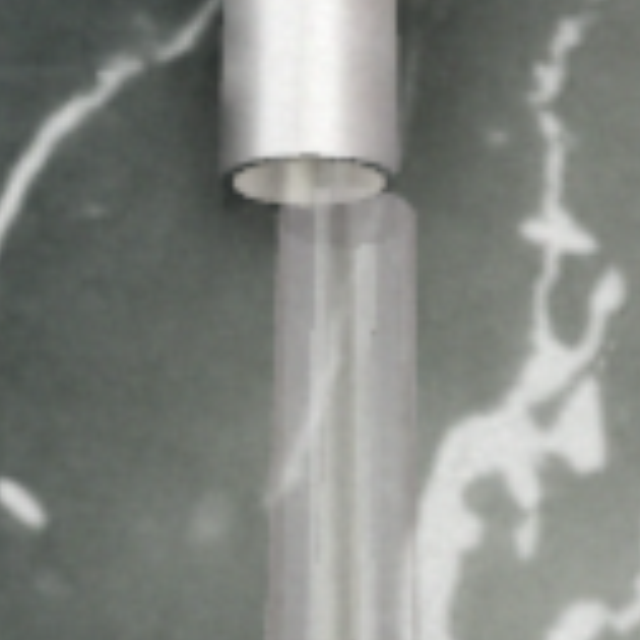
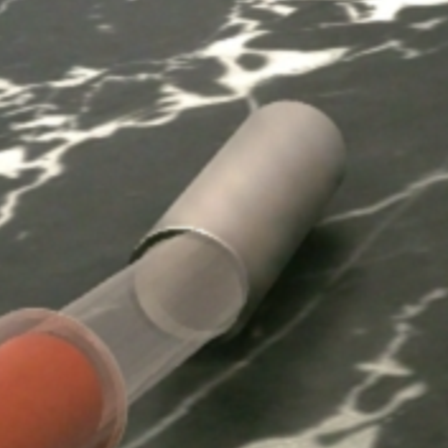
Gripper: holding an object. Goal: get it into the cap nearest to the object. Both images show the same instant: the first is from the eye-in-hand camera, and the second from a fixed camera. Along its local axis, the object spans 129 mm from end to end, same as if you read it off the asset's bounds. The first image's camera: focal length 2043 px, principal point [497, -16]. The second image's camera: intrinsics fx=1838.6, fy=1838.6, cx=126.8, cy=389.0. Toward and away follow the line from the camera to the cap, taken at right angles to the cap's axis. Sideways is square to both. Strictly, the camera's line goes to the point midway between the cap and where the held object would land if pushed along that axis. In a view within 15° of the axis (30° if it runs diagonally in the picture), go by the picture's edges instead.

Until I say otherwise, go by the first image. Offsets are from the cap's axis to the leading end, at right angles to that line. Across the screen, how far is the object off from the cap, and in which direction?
3 mm to the right
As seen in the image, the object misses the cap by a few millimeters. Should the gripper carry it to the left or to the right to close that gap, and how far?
To the left, 3 mm
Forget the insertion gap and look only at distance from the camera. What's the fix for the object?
Move it away from the camera.
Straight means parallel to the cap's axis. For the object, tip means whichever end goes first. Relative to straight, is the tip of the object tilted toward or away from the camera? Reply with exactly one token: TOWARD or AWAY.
AWAY
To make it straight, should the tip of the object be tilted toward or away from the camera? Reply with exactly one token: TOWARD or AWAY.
TOWARD
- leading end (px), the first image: [346, 217]
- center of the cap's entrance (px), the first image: [309, 183]
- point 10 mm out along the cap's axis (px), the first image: [308, 308]
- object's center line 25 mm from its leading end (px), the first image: [342, 539]
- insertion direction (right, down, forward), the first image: [-0.03, -0.92, 0.39]
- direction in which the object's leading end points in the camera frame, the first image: [-0.03, -0.84, 0.54]
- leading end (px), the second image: [199, 281]
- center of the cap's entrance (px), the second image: [188, 289]
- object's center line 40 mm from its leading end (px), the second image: [28, 407]
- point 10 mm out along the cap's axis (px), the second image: [155, 331]
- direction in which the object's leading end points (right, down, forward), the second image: [0.39, -0.31, 0.87]
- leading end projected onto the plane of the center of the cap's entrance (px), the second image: [210, 267]
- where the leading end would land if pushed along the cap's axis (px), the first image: [346, 173]
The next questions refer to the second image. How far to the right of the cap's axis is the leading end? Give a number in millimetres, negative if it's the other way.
0
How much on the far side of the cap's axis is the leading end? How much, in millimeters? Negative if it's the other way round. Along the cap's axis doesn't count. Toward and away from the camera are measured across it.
-4
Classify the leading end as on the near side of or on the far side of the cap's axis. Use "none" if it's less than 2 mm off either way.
near side
